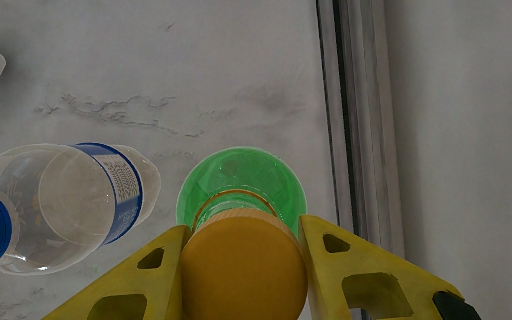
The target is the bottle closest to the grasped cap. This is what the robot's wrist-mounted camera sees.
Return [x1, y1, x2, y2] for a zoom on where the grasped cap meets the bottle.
[160, 100, 380, 320]
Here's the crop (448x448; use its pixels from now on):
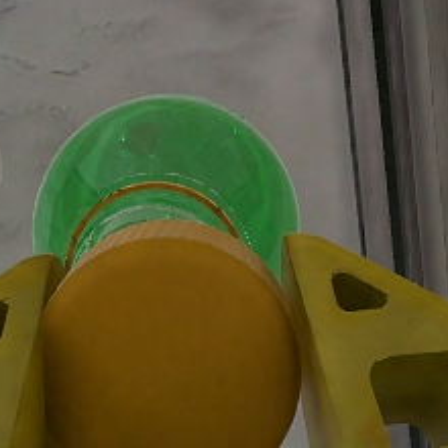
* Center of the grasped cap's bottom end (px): (170, 342)
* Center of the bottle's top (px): (151, 291)
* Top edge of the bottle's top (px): (151, 207)
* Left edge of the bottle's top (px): (67, 291)
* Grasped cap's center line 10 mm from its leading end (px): (165, 368)
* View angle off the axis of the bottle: 14.2°
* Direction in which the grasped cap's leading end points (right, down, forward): [0.02, -0.01, 1.00]
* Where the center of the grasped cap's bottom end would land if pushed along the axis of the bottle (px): (176, 297)

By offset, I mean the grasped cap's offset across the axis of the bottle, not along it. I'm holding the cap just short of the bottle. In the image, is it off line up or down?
down

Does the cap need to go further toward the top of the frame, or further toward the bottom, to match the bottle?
Further toward the top
